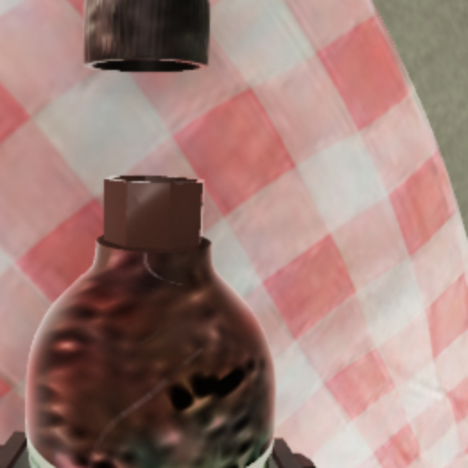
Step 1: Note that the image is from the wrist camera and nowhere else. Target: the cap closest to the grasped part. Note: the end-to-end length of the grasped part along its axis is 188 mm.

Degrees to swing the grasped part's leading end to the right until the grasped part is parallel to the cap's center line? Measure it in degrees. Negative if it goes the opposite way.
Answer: -1
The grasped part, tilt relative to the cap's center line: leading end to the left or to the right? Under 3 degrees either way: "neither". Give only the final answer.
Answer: neither
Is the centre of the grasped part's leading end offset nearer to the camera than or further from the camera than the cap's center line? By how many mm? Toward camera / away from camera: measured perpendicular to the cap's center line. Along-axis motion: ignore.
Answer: Can't tell exactly from this view: somewhere between 11.0 mm nearer and 5.0 mm further. I'd look again from closer, or from another side.
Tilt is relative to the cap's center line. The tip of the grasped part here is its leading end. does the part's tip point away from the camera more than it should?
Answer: yes
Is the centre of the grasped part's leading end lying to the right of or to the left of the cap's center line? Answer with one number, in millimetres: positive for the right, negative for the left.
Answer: 2.6
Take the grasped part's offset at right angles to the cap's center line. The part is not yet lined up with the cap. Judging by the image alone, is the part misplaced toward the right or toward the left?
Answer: Toward the right
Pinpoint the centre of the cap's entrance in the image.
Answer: x=145, y=66
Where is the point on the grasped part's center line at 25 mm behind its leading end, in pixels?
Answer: x=152, y=284
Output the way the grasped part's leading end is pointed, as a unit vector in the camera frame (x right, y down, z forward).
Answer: [0.03, -0.94, -0.34]
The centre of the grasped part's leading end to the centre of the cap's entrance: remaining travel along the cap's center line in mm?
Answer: 26.1 mm
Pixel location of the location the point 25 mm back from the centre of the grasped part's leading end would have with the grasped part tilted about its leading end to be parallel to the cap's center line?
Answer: x=153, y=283
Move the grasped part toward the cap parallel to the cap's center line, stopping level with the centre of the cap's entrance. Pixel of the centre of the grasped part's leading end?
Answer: x=157, y=64
